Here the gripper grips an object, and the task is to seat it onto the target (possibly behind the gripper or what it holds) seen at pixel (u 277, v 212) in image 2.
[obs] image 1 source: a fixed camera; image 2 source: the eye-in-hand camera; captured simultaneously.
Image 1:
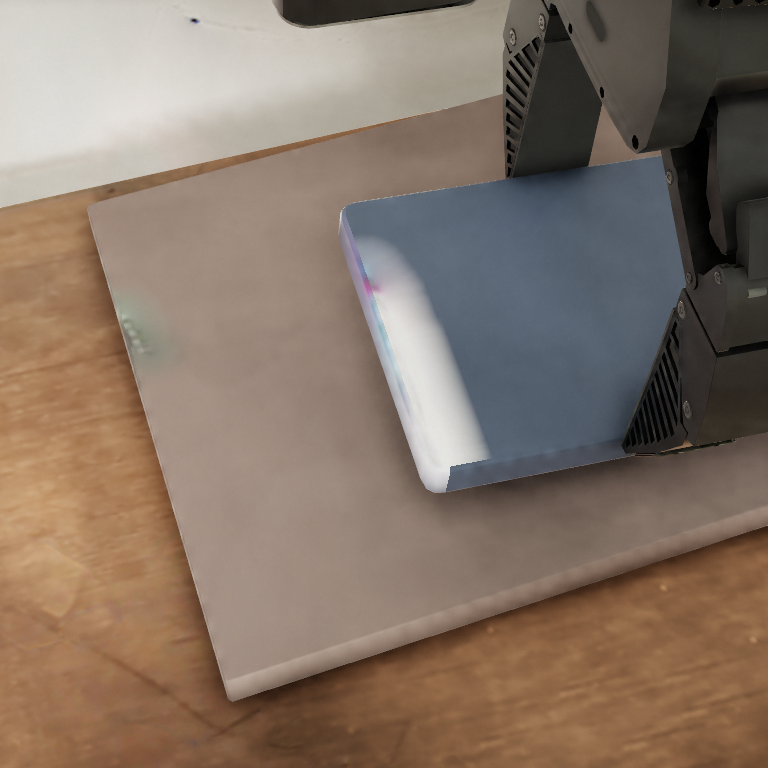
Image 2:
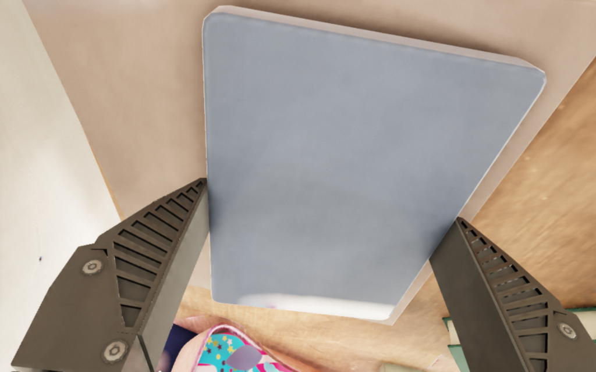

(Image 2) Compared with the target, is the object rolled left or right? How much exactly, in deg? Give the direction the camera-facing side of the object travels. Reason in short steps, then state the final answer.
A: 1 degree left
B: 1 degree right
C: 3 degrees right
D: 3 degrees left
Across its leading end, its midline runs from (214,189) to (434,218)
Matched to the target, that would run from (214,194) to (437,214)
So it's rolled about 3° right
Final answer: C

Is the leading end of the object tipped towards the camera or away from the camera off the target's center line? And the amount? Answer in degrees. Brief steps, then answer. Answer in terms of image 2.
If it were straight, the object would be seen about 47° from end-on
It's seen about 42° from end-on
Its rear end leans 47 - 42 = 5° towards the camera, so its leading end points away from the camera
Final answer: away, 5 degrees

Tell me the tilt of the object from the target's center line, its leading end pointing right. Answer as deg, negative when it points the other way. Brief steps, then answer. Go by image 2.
Leading end at (327,204)
10 mm back along its center line: (328,219)
If it were straight, that would be at (325,220)
The difference has a component of 2.4 px right
At about 2.27 px/mm, that's 2.4 / 2.27 = 1.1 mm
Its rear end leans asin(1.1 / 10) = 6° that way, so its leading end points left
Final answer: -6

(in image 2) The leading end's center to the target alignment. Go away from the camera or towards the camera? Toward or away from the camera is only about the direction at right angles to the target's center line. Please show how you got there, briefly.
Image 2: leading end at (327,204), target at (277,212)
Image 1: leading end at (602,317), target at (484,319)
Let g be the gap along the axis, d the offset away from image 2's camera, and s the offset to the right in image 2
s ≈ 24.3 mm
In image 2 it looks -9.4 mm out along the axis: 0.77 g + 0.64 d - 0.06 s = -9.4
In image 1 it looks 37.6 mm across the axis (right is positive): -0.94 d + 0.35 s = 37.6
Solving: g = 15.4 mm, d = -31.0 mm
Final answer: away
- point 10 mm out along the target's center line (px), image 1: (484,299)
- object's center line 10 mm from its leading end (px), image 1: (608,298)
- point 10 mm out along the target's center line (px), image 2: (274,226)
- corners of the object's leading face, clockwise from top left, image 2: (211,0), (532,59), (383,302), (215,283)
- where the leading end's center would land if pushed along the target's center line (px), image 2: (329,182)
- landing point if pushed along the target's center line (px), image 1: (599,348)

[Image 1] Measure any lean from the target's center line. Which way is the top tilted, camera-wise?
Toward the camera.

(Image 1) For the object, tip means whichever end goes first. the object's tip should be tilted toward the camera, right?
yes

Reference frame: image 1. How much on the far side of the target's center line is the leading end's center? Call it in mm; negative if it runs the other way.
-10.1

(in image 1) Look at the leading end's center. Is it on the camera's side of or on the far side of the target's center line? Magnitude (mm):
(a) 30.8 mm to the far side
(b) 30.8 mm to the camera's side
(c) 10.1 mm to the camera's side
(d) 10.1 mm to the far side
c
